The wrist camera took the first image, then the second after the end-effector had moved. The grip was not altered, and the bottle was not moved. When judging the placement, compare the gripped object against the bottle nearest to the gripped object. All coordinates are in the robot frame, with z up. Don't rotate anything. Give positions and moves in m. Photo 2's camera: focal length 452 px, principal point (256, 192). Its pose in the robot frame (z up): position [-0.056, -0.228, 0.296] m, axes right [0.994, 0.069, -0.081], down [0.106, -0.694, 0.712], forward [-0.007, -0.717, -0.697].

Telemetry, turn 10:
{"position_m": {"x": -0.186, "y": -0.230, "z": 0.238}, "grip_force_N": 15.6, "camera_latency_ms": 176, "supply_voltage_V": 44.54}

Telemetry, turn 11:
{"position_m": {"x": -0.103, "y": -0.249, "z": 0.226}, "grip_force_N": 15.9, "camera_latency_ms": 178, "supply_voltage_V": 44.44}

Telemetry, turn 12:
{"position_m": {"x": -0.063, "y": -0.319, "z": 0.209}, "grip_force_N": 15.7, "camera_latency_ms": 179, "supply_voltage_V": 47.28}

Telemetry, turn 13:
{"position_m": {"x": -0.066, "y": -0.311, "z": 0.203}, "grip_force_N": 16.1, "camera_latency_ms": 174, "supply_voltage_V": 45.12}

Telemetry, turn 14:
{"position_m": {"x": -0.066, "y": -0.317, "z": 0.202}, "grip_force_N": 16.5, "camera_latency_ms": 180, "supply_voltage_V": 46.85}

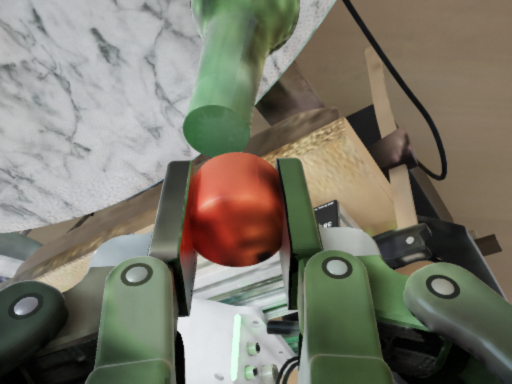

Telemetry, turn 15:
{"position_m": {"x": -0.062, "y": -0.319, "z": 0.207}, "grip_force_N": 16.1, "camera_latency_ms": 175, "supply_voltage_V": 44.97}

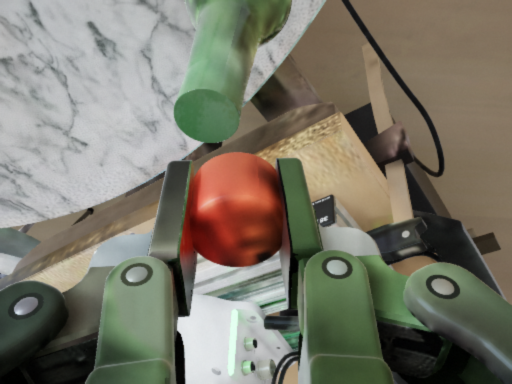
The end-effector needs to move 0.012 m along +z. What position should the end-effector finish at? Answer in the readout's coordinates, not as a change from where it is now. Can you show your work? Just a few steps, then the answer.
Now at {"x": -0.062, "y": -0.319, "z": 0.207}
Move by {"x": 0.000, "y": 0.000, "z": 0.012}
x: -0.062 + 0.000 = -0.062
y: -0.319 + 0.000 = -0.319
z: 0.207 + 0.012 = 0.219
So: {"x": -0.062, "y": -0.319, "z": 0.219}

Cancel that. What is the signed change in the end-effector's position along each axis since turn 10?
{"x": 0.124, "y": -0.089, "z": -0.031}
